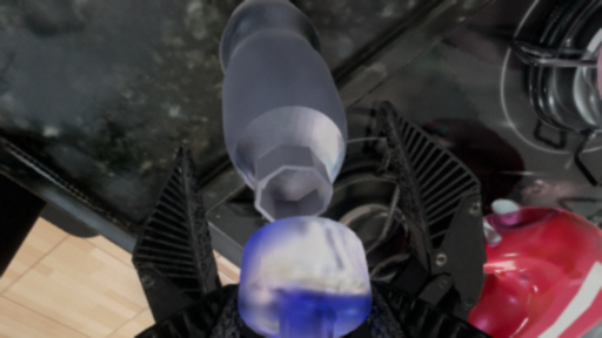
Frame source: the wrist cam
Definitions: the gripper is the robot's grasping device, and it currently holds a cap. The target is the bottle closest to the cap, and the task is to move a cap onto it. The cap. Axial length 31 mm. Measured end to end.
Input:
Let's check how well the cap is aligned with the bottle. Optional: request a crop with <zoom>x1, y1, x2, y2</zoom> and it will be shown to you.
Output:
<zoom>140, 38, 440, 338</zoom>
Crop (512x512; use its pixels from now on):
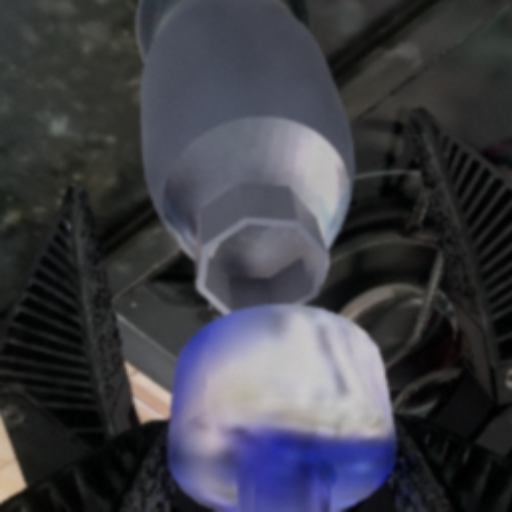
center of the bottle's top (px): (262,272)
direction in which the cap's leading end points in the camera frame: [-0.02, -0.63, 0.77]
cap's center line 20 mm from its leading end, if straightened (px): (300,492)
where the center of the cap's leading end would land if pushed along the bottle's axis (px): (258,254)
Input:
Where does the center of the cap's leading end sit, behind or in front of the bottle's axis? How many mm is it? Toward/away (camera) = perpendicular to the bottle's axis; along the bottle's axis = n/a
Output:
in front, 4.0 mm
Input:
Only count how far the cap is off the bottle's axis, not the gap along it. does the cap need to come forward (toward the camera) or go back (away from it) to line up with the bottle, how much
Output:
back, 4.0 mm
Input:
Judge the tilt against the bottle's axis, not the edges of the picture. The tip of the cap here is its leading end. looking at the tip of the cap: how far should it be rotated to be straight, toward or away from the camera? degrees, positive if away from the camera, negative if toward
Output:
+5.2°
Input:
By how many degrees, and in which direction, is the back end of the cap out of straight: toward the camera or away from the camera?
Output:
5.2°, away from the camera
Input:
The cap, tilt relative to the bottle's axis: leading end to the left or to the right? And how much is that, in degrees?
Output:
right, 6.3°
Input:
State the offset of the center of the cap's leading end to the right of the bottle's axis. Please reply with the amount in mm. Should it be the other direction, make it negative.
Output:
-0.2
